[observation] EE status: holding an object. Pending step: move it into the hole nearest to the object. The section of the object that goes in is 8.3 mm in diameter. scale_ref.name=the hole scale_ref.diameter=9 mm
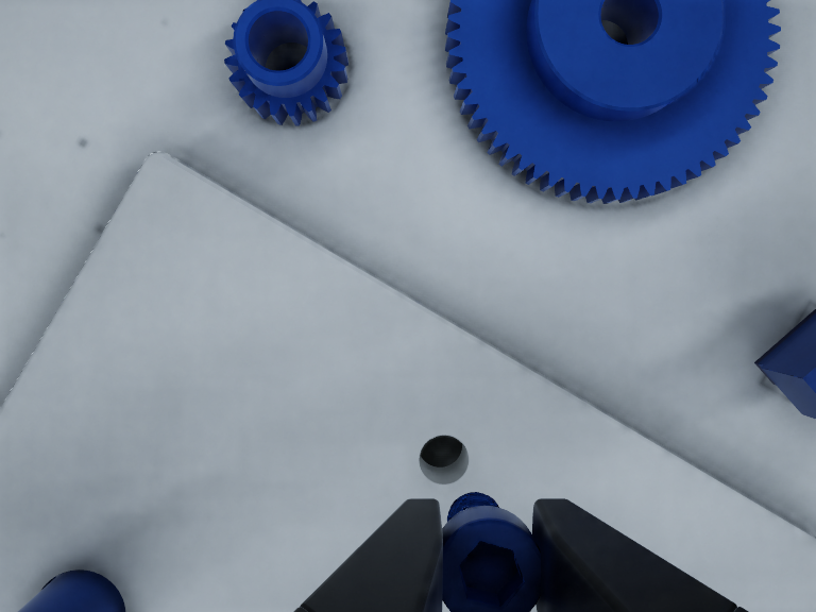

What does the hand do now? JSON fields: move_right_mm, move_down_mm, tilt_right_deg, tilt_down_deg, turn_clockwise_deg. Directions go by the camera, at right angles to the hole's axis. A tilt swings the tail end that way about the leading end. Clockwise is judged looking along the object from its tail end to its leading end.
{"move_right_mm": -2.9, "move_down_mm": -2.5, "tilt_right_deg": 1, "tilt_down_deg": 3, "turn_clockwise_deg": 0}
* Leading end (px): (474, 518)
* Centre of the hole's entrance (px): (444, 459)
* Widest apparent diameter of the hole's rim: 49 px
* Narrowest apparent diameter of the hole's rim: 48 px
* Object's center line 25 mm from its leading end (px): (488, 564)
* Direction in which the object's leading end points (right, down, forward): [0.01, 0.02, 1.00]
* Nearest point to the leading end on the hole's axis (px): (455, 502)
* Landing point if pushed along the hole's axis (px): (459, 473)
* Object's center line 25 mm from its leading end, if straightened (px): (492, 575)
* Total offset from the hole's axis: 3.8 mm
